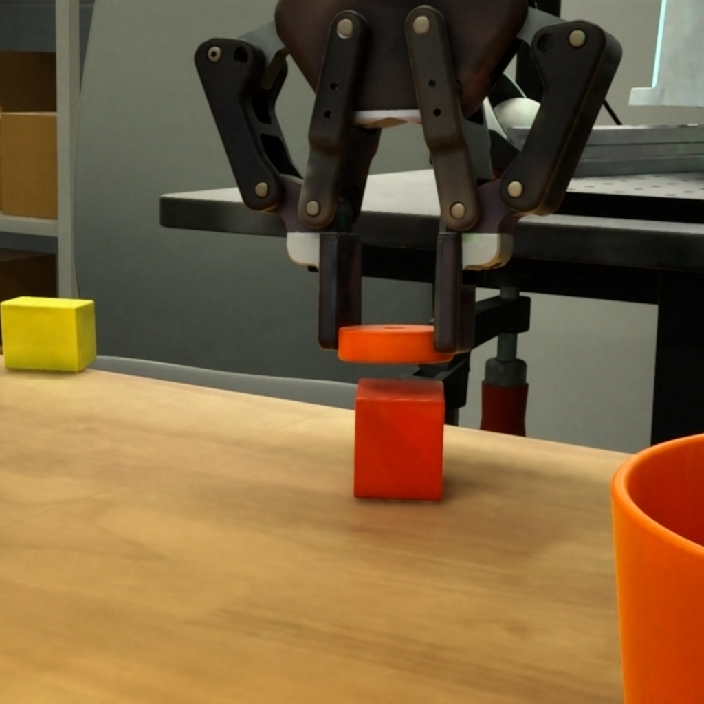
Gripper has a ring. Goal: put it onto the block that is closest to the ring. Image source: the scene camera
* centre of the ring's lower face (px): (395, 359)
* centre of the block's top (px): (400, 388)
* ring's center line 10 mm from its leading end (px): (396, 328)
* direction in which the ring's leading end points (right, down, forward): [-0.01, 1.00, 0.08]
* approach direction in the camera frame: [-0.03, 0.98, 0.19]
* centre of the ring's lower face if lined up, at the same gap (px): (401, 360)
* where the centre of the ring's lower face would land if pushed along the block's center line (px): (394, 387)
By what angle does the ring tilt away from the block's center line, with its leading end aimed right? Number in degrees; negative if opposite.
+1
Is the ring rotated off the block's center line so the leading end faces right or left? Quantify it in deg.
right, 1°
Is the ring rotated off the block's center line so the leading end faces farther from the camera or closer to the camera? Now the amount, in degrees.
closer, 6°
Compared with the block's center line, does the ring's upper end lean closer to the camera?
no
